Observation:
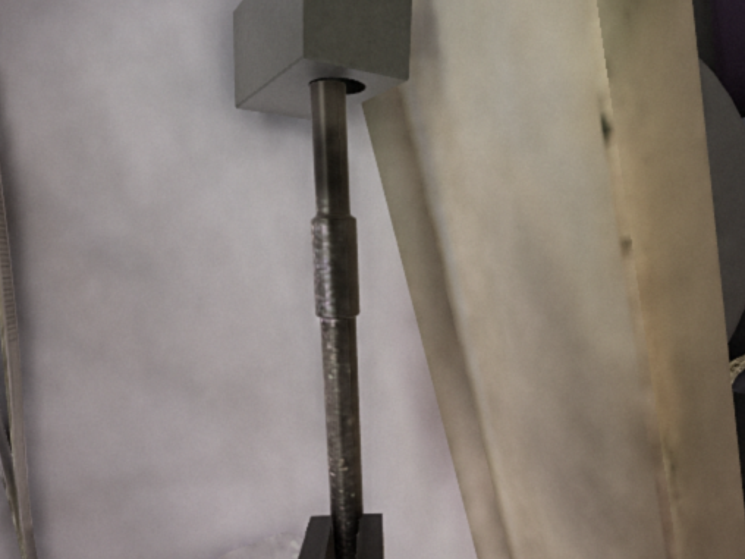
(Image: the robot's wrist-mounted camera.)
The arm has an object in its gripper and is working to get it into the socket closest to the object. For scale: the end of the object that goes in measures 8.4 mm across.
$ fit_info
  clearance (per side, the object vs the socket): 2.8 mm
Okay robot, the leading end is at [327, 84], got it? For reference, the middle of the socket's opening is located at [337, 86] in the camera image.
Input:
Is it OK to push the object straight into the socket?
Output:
Not yet. Swing the object's rear end 3 degrees to the left and 2 degrees nearer to the camera, pivoting on its leading end. Shift the object 2 mm to the right and 6 mm further from the camera. Then guide it straight in.
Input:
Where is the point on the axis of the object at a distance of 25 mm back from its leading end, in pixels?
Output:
[332, 197]
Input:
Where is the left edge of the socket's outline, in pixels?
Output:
[307, 85]
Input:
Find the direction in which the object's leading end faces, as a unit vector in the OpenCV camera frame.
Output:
[-0.03, -0.97, -0.25]
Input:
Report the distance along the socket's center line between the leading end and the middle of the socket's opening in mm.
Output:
1 mm
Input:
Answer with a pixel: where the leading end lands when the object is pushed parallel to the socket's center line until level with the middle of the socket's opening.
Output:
[327, 77]
